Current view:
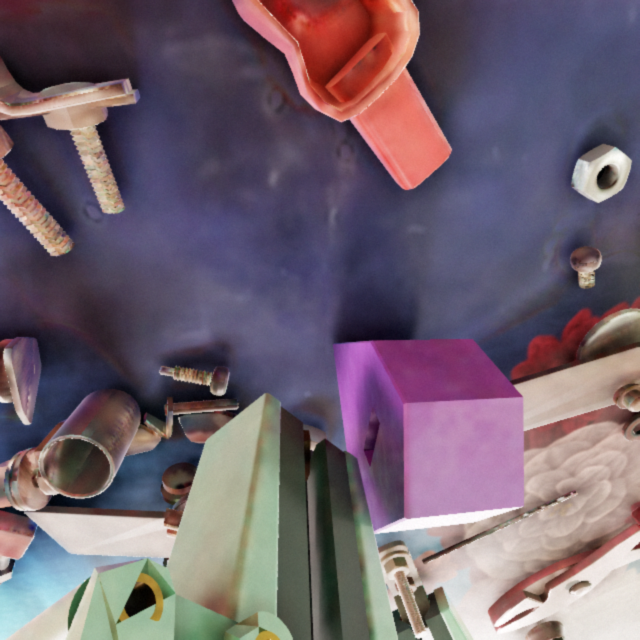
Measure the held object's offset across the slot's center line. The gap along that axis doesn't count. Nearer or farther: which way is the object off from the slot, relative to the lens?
Farther

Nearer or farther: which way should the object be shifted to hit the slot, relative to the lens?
Nearer

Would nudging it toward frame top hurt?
No

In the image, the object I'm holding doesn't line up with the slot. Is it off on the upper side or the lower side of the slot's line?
lower

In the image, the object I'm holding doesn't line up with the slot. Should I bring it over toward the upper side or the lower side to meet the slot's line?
upper

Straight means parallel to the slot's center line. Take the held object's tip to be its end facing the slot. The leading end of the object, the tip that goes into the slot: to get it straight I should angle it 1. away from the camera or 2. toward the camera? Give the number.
1
